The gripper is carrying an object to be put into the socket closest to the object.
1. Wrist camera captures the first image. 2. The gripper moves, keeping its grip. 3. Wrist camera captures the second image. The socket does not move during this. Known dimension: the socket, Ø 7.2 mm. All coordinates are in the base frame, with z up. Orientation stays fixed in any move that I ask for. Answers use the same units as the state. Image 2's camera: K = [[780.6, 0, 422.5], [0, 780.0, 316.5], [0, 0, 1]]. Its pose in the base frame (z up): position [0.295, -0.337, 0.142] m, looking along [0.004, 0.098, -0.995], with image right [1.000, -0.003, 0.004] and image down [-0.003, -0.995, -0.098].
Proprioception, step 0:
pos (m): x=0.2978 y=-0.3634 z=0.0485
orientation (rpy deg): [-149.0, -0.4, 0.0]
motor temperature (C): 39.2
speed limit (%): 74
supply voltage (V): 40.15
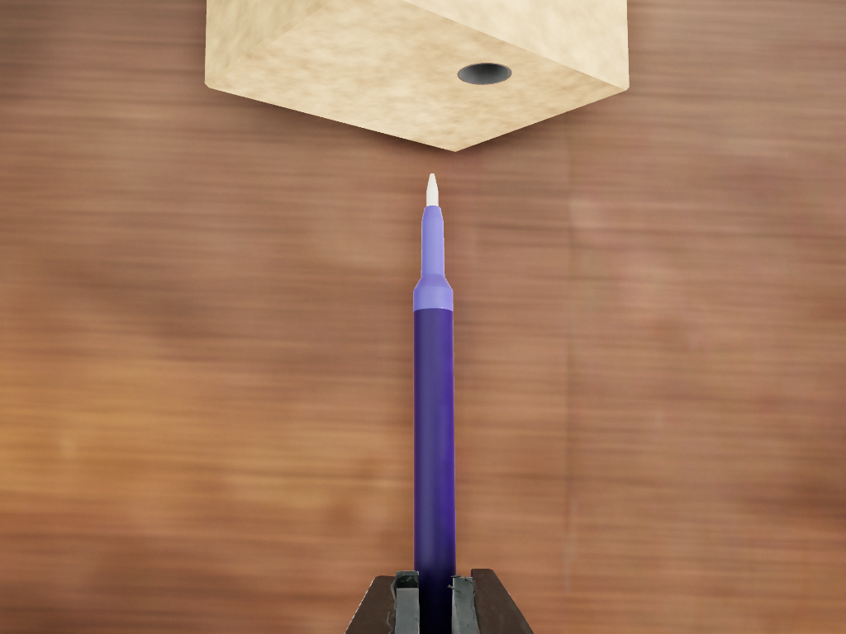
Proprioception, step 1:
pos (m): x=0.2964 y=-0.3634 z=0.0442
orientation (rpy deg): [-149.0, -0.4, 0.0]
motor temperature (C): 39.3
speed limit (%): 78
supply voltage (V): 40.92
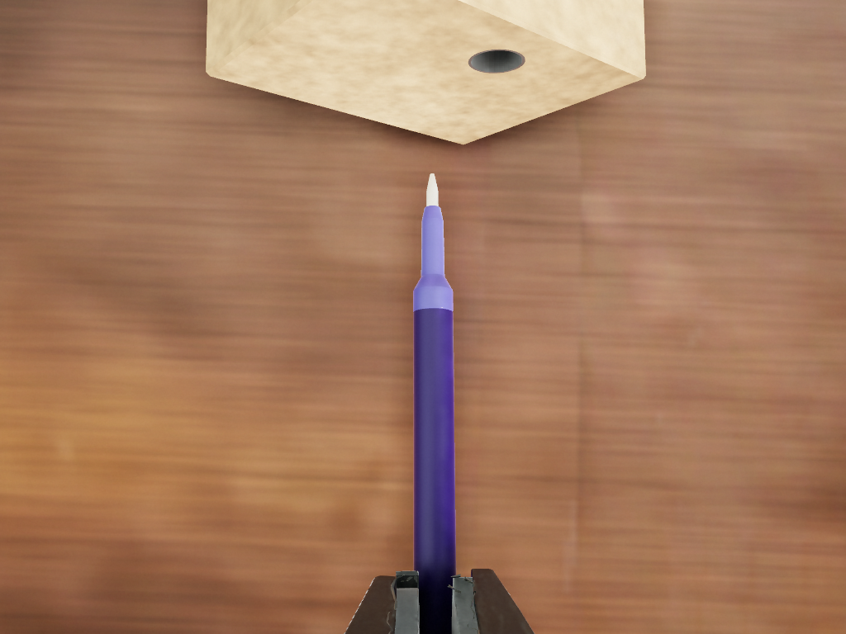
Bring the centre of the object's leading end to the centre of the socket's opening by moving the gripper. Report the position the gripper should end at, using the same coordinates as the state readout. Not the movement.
x=0.3055 y=-0.3478 z=0.0460

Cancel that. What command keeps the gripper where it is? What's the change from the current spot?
x=0.0000 y=0.0000 z=0.0000
